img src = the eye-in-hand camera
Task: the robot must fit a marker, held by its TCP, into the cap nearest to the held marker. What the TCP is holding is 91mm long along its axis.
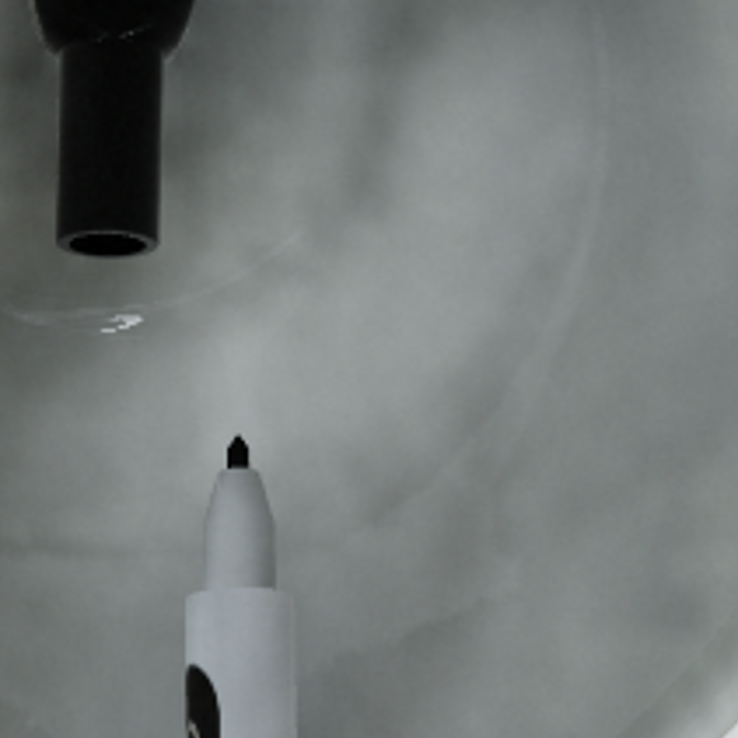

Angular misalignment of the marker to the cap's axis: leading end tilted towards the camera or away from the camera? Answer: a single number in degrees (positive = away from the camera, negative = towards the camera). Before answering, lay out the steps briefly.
If it were straight, the marker would be seen about 79° from end-on
It's seen about 73° from end-on
Its tail end leans 79 - 73 = 6° towards the camera, so its leading end points away from the camera
So: +6

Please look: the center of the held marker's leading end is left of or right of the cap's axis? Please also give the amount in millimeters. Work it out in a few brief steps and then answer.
Leading end at [238, 432], cap at [107, 245]
Gap along the axis ≈ 18.6 mm
Pushed straight in, it lands at [242, 235]
Its miss has a component of 134.6 px right
Scale that way ≈ 10.53 px/mm
Offset = 134.6 / 10.53 = 12.8 mm
So: right, 12.8 mm

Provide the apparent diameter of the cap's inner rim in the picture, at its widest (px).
77 px

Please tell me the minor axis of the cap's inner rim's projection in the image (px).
22 px

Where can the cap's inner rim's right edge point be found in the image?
[146, 245]

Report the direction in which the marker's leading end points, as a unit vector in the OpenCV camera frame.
[0.00, -0.99, 0.14]

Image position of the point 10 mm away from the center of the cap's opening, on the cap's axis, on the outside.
[105, 348]

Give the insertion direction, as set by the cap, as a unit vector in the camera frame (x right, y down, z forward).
[0.02, -1.00, 0.02]

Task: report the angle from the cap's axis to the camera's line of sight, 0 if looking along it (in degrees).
74°

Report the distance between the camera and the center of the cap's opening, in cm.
19.1 cm

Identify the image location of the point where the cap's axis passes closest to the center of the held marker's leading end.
[103, 437]
